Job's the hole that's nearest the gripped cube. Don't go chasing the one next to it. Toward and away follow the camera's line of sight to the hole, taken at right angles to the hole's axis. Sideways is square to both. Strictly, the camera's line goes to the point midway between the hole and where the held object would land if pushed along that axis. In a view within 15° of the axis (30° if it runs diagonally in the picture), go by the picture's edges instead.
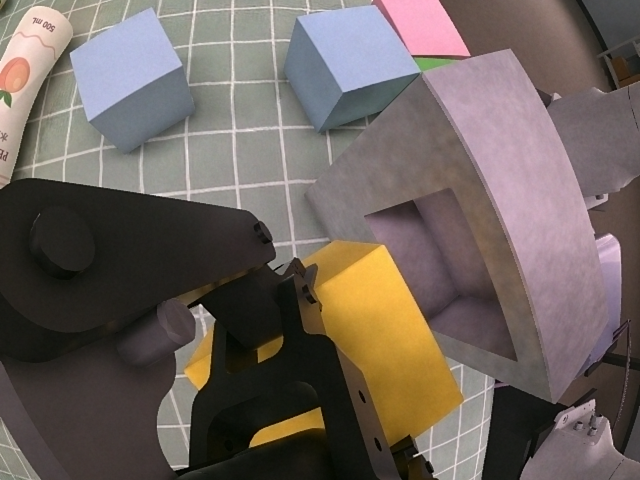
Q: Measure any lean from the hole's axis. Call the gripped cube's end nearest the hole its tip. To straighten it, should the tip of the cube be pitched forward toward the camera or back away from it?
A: The tip should be pitched back away from the camera.
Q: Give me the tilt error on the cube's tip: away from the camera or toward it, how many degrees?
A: Toward the camera, 6°
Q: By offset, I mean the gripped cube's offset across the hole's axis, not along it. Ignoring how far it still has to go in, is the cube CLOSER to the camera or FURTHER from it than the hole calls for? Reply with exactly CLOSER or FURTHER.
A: FURTHER
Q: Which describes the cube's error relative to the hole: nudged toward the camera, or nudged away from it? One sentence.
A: It's nudged away from the camera.
